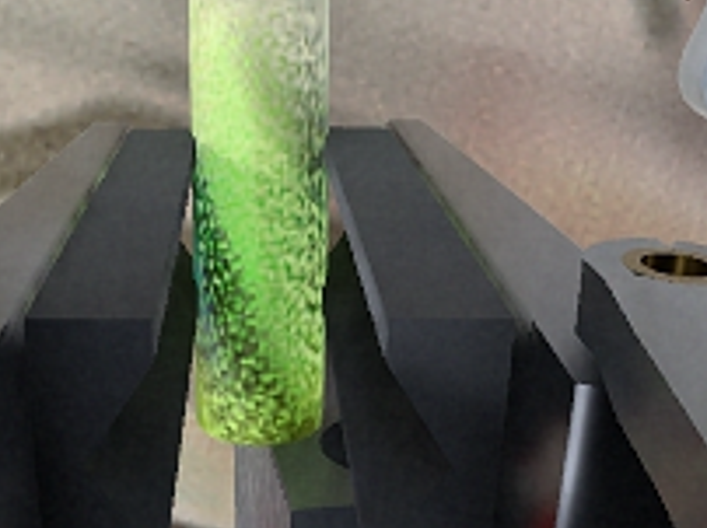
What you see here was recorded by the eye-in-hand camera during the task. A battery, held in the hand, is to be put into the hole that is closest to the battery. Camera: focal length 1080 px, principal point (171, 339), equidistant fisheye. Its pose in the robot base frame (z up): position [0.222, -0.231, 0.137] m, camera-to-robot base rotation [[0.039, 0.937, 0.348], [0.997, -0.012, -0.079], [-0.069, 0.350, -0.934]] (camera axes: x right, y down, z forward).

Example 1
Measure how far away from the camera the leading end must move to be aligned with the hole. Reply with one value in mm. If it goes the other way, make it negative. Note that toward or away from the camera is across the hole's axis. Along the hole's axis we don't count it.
-1.8
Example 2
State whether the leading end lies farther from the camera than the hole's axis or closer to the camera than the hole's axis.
Farther
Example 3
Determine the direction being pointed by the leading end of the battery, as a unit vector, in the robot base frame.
[1.00, -0.02, 0.04]
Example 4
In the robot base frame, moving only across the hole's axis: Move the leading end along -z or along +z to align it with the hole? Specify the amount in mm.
+z, 2.8 mm
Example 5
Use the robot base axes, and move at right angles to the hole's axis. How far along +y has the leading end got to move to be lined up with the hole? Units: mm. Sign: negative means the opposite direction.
15.3
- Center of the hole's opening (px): (392, 443)
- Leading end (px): (259, 423)
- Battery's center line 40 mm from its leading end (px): (259, 75)
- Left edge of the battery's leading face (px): (196, 421)
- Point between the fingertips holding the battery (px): (259, 214)
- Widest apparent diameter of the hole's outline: 147 px
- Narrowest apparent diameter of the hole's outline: 64 px
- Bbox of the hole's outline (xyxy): [318, 412, 465, 477]
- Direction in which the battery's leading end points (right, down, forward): [0.02, 0.95, 0.31]
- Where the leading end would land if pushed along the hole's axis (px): (259, 434)
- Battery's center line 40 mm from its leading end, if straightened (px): (253, 77)
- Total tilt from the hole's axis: 3°
